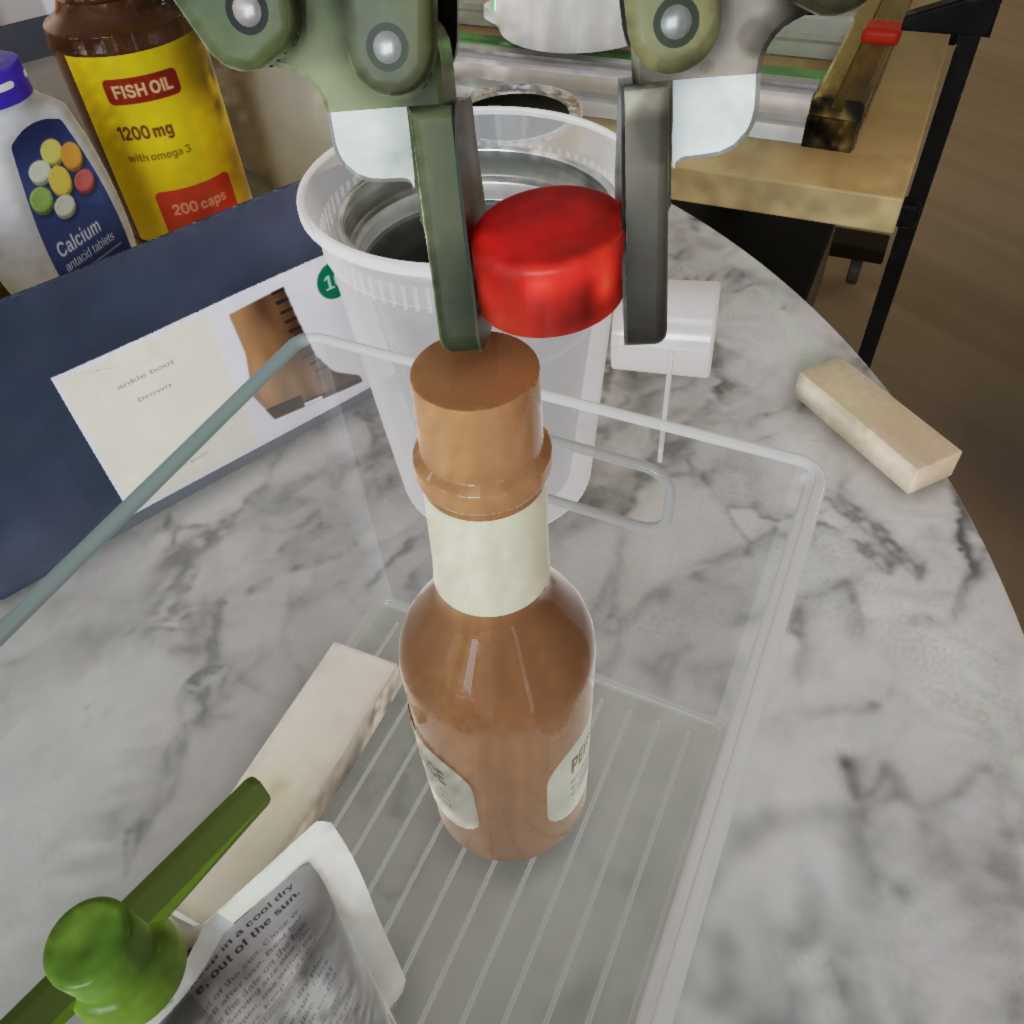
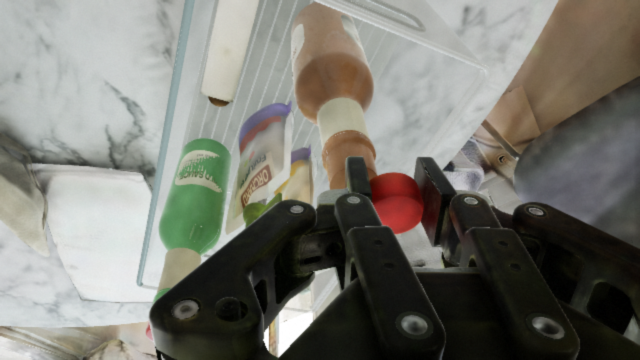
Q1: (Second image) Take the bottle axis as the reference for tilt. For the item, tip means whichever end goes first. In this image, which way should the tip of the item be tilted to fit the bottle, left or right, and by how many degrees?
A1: Left, 4 degrees
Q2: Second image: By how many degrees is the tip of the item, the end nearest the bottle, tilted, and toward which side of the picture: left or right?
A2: 4° to the right
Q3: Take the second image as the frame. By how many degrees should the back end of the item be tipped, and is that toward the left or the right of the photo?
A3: 4°, toward the right.
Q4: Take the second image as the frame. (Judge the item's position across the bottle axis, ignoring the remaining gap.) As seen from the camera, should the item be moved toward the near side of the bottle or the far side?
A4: far
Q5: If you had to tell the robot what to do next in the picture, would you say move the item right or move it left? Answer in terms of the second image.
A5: I'd say move it left.
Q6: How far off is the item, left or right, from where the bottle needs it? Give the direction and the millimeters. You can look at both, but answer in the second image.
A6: 14.1 mm right
